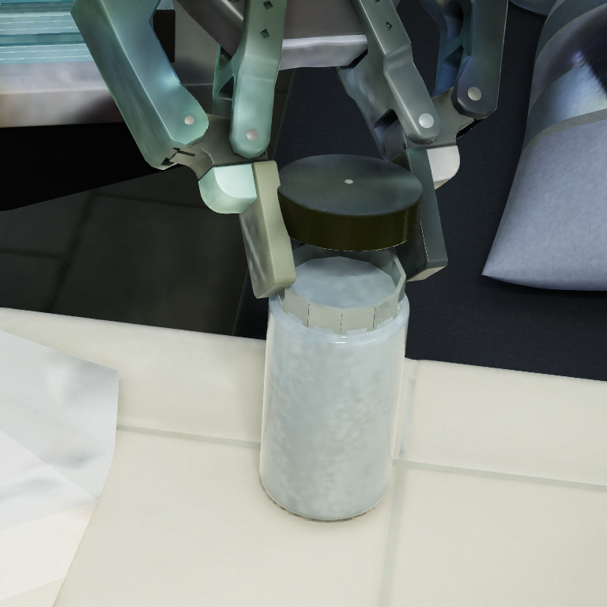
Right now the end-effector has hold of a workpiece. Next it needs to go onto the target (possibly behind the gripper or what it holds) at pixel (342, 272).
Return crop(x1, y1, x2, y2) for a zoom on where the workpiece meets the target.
crop(240, 110, 510, 380)
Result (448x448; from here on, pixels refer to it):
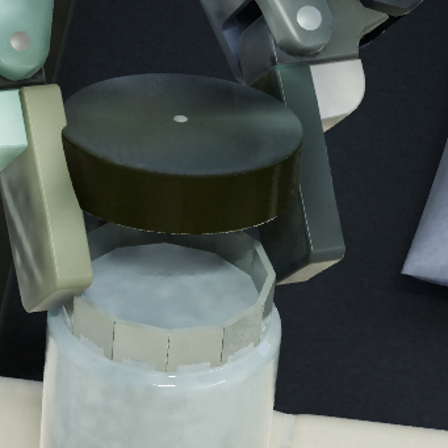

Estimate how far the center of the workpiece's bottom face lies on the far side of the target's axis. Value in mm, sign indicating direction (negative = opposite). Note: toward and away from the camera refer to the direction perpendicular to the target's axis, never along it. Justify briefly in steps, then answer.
Bottom at (176, 182), target at (169, 269)
Gap along the axis ≈ 11.5 mm
Pushed straight on, it lands at (171, 233)
Its miss has a component of 35.4 px further from the camera
Scale that way ≈ 3.25 px/mm
Offset = 35.4 / 3.25 = 10.9 mm
So: 10.9

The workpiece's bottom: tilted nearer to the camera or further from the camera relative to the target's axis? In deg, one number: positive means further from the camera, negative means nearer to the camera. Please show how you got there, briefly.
Bottom at (176, 182)
10 mm back along its center line: (179, 131)
If it were straight, that would be at (180, 136)
The difference has a component of 5.5 px further from the camera
At about 3.13 px/mm, that's 5.5 / 3.13 = 1.8 mm
Its rear end leans asin(1.8 / 10) = 10° that way, so its bottom points nearer to the camera
So: -10

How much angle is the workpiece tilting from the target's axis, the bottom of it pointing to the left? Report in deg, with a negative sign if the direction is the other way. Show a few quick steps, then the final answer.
Bottom at (176, 182)
10 mm back along its center line: (179, 131)
If it were straight, that would be at (180, 136)
The difference has a component of 0.9 px to the left
At about 5.62 px/mm, that's 0.9 / 5.62 = 0.2 mm
Its rear end leans asin(0.2 / 10) = 1° that way, so its bottom points to the right
So: -1

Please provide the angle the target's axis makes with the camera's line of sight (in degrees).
54 deg

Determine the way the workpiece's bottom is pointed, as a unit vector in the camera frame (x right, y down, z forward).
[-0.05, 0.89, 0.46]
